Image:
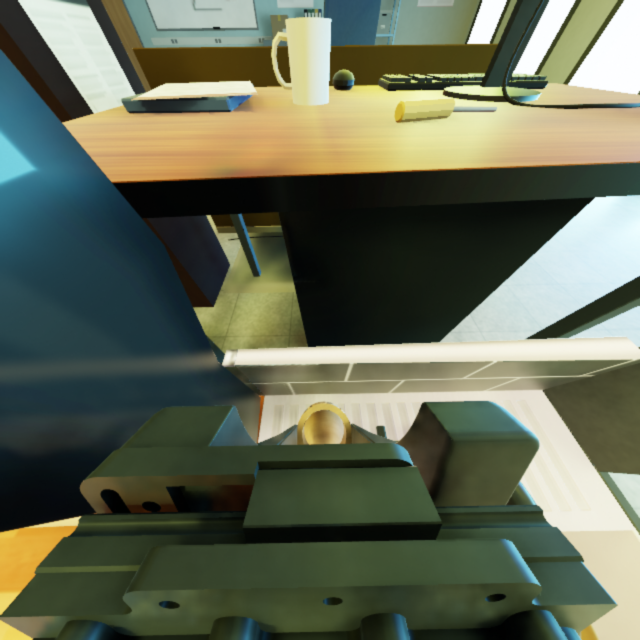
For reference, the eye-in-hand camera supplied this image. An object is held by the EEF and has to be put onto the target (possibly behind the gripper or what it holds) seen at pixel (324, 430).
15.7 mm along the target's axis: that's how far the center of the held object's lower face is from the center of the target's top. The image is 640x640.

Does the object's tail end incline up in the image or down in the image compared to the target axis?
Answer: Down
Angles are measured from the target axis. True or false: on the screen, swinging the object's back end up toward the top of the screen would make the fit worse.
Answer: False
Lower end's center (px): (324, 429)
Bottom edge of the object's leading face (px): (324, 459)
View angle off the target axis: 4.6°
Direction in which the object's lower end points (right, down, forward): [0.01, 0.32, 0.95]
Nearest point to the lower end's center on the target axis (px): (324, 428)
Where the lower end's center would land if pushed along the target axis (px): (323, 430)
